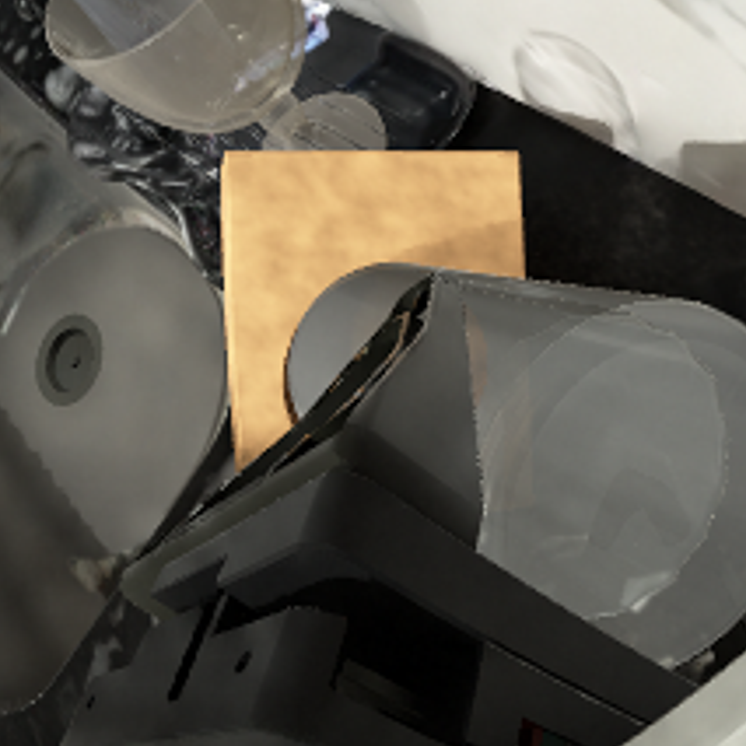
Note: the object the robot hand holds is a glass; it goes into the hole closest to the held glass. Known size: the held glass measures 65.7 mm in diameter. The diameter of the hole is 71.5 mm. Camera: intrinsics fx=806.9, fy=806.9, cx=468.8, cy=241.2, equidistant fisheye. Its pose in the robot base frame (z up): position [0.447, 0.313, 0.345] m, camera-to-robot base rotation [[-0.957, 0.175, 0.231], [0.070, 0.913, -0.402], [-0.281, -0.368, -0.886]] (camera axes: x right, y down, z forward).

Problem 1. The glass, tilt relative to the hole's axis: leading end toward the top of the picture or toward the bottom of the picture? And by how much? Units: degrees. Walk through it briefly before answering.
Leading end at (393, 368)
50 mm back along its center line: (449, 398)
If it were straight, that would be at (443, 387)
The difference has a component of 11.3 px toward the bottom of the picture
At about 3.96 px/mm, that's 11.3 / 3.96 = 2.9 mm
Its tail end leans asin(2.9 / 50) = 3° that way, so its leading end points toward the top of the picture
Answer: 3 degrees up
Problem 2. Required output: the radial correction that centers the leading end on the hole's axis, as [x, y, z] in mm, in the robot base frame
[-1.8, 5.1, -3.7]
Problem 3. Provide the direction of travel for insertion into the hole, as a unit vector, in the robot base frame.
[0.55, -0.35, -0.76]
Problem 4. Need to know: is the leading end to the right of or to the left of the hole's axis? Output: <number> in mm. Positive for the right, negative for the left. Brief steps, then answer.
Leading end at (393, 368), hole at (391, 380)
Gap along the axis ≈ 15.8 mm
Pushed straight in, it lands at (381, 364)
Its miss has a component of 9.9 px to the left
Scale that way ≈ 2.97 px/mm
Offset = 9.9 / 2.97 = 3.3 mm
Answer: -3.3
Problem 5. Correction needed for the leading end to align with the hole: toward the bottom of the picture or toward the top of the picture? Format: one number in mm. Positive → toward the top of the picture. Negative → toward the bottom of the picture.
-5.6
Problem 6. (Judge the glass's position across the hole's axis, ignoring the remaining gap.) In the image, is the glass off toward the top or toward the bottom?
Top
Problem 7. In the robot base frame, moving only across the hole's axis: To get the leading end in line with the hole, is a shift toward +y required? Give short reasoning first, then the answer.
Move to the right ≈ 3.3 mm, along [-0.82, -0.05, -0.57]
Move toward the bottom of the picture ≈ 5.6 mm, along [0.16, 0.94, -0.31]
y: 3.3 × -0.05 + 5.6 × 0.94 = 5.1 mm
Answer: yes
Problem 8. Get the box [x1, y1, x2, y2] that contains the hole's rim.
[282, 271, 493, 486]
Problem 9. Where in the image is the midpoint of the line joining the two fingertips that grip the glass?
(544, 386)
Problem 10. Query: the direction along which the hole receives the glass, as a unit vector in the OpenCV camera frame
[-0.34, 0.06, 0.94]
